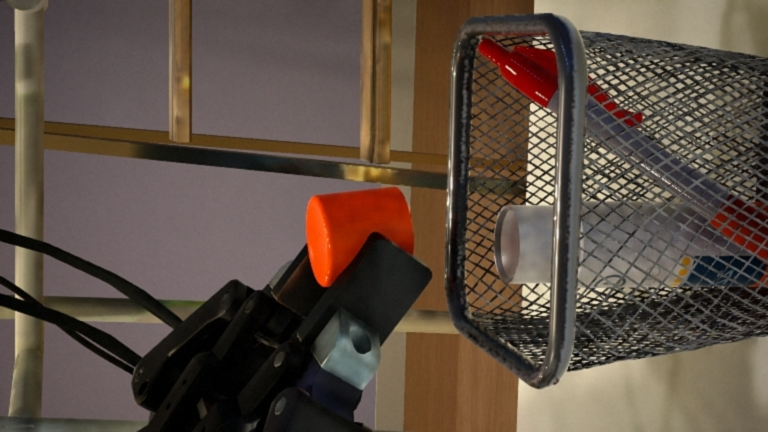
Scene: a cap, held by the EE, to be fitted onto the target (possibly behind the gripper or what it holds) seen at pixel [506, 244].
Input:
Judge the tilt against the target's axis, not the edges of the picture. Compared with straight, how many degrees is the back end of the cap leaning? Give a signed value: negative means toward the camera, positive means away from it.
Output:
-2°

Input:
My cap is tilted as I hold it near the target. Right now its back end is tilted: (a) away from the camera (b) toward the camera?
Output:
b

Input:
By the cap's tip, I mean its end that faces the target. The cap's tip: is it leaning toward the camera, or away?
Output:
away

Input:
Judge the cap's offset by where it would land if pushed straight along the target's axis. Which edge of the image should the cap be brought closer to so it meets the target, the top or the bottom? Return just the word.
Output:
bottom

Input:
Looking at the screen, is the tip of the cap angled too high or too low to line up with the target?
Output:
Too high

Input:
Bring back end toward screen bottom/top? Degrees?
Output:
Toward screen top, 6°

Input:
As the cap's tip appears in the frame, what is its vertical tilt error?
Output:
Tip tilted up
